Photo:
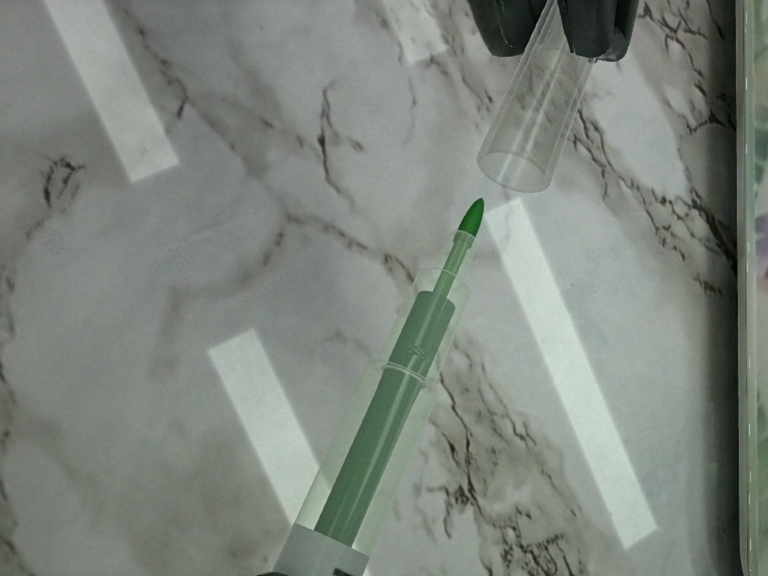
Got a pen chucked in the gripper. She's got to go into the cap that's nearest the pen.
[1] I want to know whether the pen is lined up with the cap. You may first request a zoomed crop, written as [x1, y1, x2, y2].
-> [360, 80, 620, 340]
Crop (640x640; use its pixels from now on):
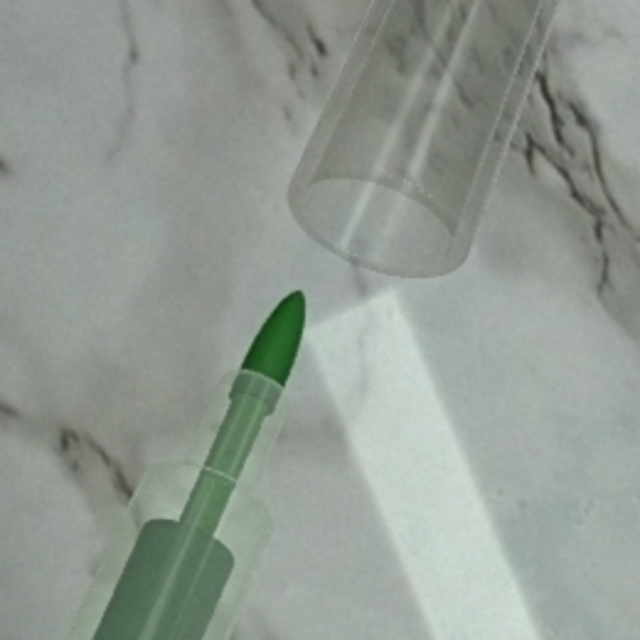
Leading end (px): [300, 290]
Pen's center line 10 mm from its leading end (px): [232, 445]
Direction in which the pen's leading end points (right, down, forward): [0.40, -0.86, 0.32]
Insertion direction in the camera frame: [0.39, -0.87, 0.30]
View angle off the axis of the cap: 62°
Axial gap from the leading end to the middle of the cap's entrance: 4.4 mm
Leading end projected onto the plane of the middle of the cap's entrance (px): [327, 225]
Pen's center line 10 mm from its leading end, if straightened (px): [234, 448]
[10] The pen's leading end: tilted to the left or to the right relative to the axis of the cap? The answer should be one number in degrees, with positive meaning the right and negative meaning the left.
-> 1
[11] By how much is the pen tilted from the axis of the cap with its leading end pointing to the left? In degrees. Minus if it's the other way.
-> -1
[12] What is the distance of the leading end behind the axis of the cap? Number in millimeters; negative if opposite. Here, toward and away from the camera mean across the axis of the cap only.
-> 2.0
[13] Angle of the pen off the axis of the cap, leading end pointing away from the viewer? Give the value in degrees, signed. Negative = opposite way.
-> 1
